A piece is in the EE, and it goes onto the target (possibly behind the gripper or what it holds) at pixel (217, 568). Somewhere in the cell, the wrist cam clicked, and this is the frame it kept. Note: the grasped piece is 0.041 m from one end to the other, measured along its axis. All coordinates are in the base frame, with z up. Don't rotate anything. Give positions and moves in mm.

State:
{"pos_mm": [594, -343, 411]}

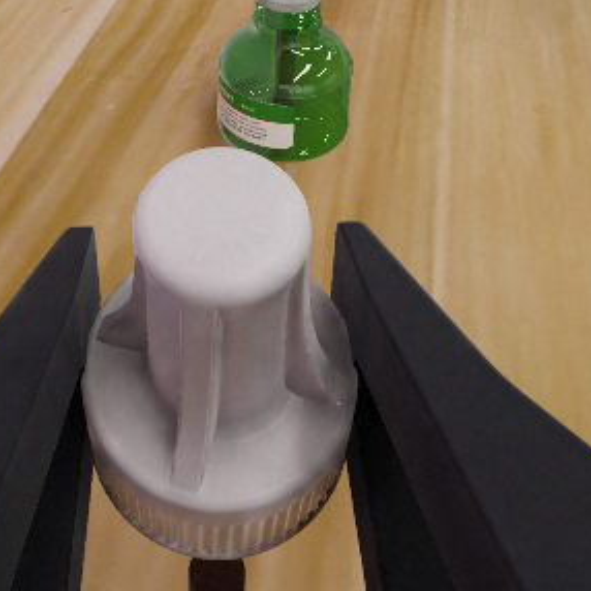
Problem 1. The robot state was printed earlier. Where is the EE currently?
[594, -343, 411]

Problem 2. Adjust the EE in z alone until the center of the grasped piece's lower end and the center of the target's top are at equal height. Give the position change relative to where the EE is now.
[0, 0, -27]

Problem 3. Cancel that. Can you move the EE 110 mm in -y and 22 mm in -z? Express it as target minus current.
[0, -110, -22]
